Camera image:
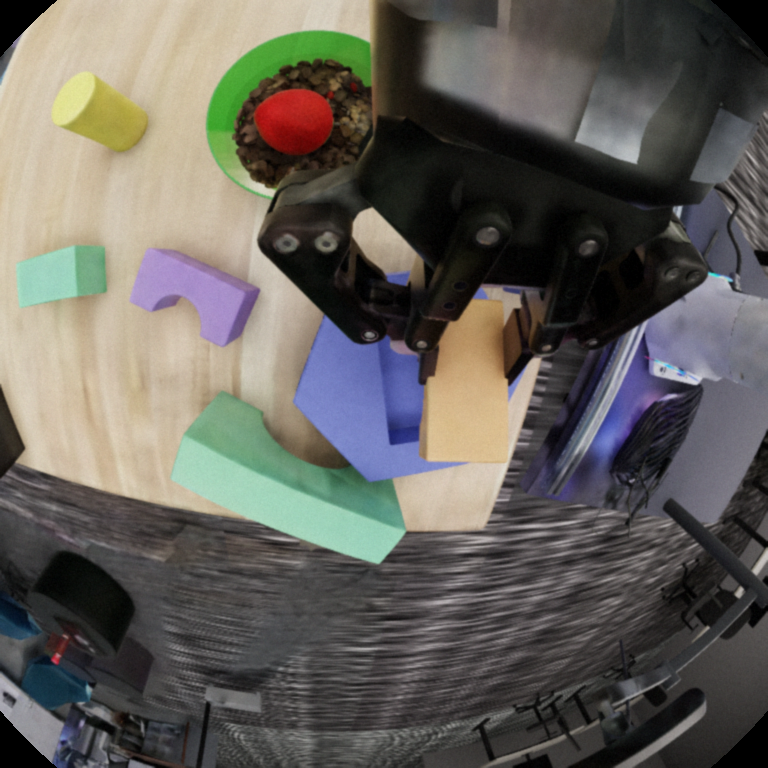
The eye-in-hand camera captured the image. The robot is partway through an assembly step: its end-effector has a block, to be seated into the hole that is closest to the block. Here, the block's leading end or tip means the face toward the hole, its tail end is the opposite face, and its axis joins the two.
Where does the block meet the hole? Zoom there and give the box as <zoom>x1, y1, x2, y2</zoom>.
<zoom>300, 210, 590, 500</zoom>
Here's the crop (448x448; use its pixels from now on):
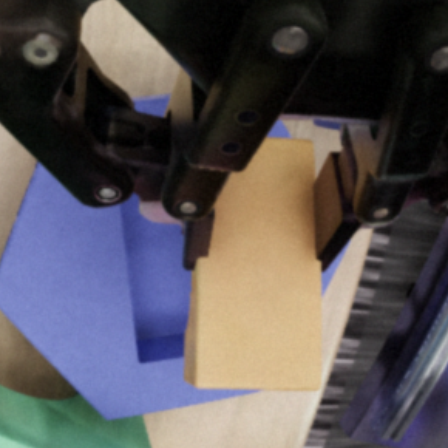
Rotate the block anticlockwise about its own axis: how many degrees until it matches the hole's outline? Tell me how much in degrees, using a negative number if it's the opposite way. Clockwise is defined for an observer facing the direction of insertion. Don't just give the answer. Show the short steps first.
Across its leading end, its midline runs from (235, 175) to (236, 383)
Matched to the hole, that would run from (219, 176) to (253, 382)
So it's rolled about 9° clockwise
Final answer: 9
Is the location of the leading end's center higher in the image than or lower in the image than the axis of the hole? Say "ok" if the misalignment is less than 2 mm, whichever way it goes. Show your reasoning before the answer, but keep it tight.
Leading end at (237, 277), hole at (180, 268)
Gap along the axis ≈ 25.7 mm
Pushed straight in, it lands at (217, 255)
Its miss has a component of 10.9 px toward the top of the picture
Scale that way ≈ 2.35 px/mm
Offset = 10.9 / 2.35 = 4.6 mm
Final answer: Higher
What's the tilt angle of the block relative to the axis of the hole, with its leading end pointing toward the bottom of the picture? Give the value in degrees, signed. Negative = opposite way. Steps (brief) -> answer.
Leading end at (237, 277)
30 mm back along its center line: (254, 265)
If it were straight, that would be at (266, 310)
The difference has a component of 41.3 px toward the top of the picture
At about 3.02 px/mm, that's 41.3 / 3.02 = 13.7 mm
Its tail end leans asin(13.7 / 30) = 27° that way, so its leading end points toward the bottom of the picture
Final answer: 27
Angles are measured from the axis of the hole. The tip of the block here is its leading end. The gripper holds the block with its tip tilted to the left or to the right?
The tip is tilted to the right.
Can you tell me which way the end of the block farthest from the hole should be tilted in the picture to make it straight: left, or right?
Right
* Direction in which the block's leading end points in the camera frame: [0.02, 0.14, 0.99]
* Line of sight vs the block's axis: 12 degrees
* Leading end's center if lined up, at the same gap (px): (196, 291)
